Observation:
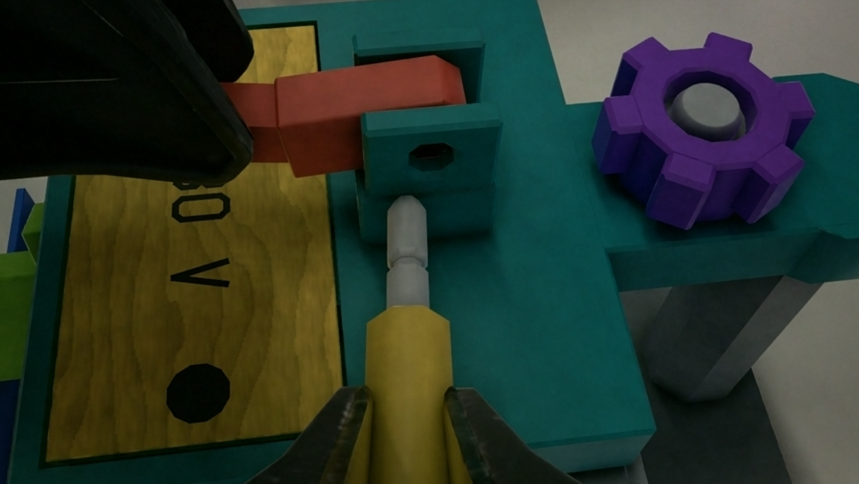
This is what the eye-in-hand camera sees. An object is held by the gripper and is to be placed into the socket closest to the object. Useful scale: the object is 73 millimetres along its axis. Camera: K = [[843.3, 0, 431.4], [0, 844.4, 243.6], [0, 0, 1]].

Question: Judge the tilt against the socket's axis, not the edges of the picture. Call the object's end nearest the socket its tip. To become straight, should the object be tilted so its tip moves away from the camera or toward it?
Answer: It should be tilted so its tip moves toward the camera.
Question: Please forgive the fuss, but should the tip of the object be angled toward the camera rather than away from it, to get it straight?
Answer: Yes
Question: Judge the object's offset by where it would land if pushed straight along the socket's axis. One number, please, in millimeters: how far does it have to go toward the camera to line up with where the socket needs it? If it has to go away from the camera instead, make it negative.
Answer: +8.3 mm
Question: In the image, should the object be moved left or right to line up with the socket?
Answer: Right
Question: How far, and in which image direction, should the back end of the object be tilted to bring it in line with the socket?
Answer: 4° to the right
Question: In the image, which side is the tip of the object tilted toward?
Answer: Right
